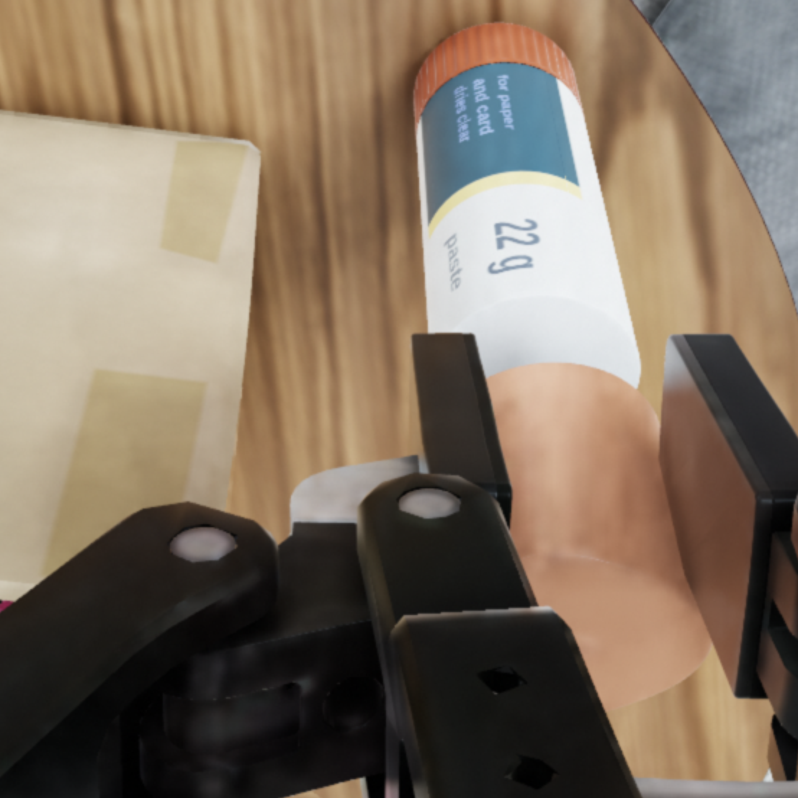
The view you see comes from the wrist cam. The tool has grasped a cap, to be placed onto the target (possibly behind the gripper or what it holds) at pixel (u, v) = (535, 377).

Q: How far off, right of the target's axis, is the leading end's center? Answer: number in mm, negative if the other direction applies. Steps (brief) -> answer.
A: Leading end at (545, 448), target at (535, 377)
Gap along the axis ≈ 15.3 mm
Pushed straight on, it lands at (533, 366)
Its miss has a component of 0.2 px left
Scale that way ≈ 7.84 px/mm
Offset = 0.2 / 7.84 = 0.0 mm
Final answer: 0.0

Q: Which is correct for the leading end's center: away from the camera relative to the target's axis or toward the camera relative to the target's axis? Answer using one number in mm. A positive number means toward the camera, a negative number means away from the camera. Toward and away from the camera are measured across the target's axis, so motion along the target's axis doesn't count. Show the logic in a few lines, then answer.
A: Leading end at (545, 448), target at (535, 377)
Gap along the axis ≈ 15.3 mm
Pushed straight on, it lands at (533, 366)
Its miss has a component of 11.2 px toward the camera
Scale that way ≈ 5.9 px/mm
Offset = 11.2 / 5.9 = 1.9 mm
Final answer: 1.9

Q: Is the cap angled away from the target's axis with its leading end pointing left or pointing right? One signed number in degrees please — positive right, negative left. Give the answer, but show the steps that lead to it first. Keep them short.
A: Leading end at (545, 448)
20 mm back along its center line: (567, 574)
If it were straight, that would be at (563, 574)
The difference has a component of 4.0 px right
At about 9.21 px/mm, that's 4.0 / 9.21 = 0.4 mm
Its back end leans asin(0.4 / 20) = 1° that way, so its leading end points left
Final answer: -1
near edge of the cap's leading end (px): (532, 361)
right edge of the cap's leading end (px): (661, 433)
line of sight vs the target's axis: 41°
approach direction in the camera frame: [0.04, -0.58, 0.82]
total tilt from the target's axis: 1°
